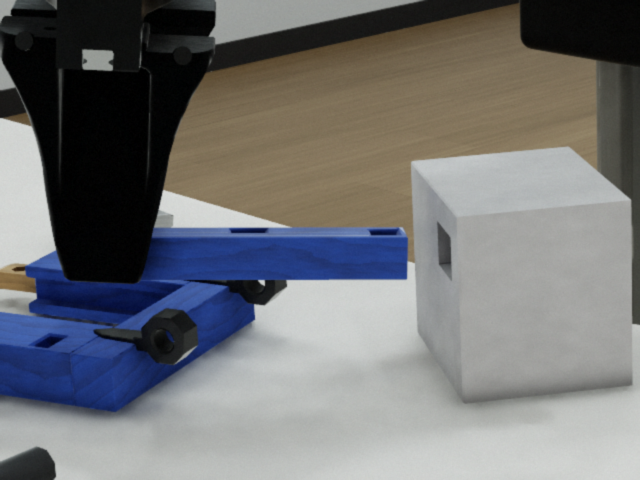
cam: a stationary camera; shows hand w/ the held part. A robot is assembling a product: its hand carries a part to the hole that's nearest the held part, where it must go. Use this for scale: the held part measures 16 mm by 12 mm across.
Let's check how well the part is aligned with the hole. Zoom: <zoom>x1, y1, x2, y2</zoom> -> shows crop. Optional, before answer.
<zoom>170, 110, 520, 460</zoom>
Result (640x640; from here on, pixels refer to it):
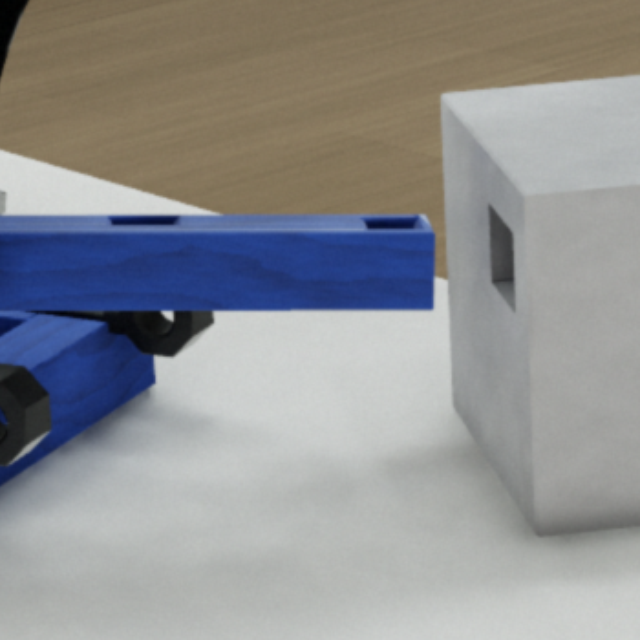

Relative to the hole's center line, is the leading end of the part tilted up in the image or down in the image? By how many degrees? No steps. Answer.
Down, 6 degrees

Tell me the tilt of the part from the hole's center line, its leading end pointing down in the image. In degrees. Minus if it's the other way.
6

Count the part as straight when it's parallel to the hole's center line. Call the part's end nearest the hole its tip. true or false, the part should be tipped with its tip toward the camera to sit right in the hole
false

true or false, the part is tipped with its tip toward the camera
true

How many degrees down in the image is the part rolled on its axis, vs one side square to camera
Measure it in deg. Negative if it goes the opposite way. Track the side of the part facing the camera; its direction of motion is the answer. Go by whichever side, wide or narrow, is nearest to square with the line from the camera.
11

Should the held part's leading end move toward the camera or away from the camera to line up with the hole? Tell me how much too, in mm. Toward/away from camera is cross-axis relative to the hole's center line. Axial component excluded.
Toward, 0.2 mm

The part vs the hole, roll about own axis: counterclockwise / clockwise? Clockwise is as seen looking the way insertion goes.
Counterclockwise
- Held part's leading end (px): (430, 261)
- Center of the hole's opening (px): (502, 258)
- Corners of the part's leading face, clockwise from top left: (426, 214), (435, 232), (434, 310), (425, 290)
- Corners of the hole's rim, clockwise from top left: (488, 202), (513, 233), (515, 314), (491, 282)
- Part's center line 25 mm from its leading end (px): (267, 262)
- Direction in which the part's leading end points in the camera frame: [1.00, 0.00, 0.04]
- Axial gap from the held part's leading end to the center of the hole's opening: 11.2 mm
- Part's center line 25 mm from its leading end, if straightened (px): (269, 277)
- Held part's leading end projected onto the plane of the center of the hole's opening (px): (501, 254)
